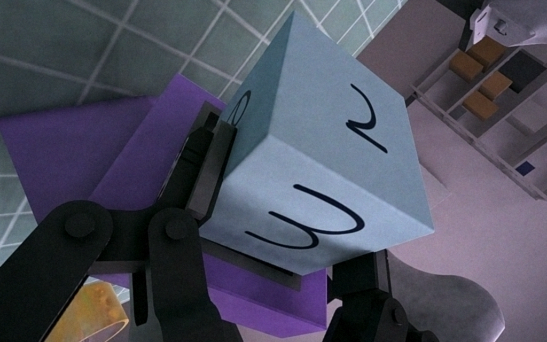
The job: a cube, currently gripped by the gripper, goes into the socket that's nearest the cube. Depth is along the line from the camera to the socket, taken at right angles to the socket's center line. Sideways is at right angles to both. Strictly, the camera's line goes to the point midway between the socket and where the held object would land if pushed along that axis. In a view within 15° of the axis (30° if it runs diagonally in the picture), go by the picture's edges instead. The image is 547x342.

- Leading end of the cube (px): (258, 189)
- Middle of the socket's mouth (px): (248, 187)
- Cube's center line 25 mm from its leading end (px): (286, 167)
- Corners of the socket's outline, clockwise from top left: (210, 110), (301, 167), (292, 277), (160, 219)
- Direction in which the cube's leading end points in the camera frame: [-0.55, 0.46, 0.70]
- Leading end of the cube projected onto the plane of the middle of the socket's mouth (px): (254, 192)
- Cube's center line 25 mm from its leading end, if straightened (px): (288, 165)

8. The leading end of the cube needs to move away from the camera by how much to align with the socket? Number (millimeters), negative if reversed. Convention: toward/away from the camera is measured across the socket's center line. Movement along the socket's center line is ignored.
-0.9

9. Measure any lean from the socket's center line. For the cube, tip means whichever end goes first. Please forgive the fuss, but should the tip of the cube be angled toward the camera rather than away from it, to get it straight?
Yes

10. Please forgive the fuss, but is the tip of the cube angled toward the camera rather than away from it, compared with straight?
No

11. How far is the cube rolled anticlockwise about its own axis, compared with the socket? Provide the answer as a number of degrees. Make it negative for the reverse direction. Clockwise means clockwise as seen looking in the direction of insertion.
1

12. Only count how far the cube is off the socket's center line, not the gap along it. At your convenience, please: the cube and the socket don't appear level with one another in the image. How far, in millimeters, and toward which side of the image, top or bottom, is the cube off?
Toward the bottom, 4.4 mm

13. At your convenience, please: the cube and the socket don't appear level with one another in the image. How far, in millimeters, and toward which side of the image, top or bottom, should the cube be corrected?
Toward the top, 4.4 mm

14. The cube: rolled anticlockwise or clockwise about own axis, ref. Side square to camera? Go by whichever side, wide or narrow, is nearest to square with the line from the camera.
Anticlockwise
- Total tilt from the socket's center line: 4°
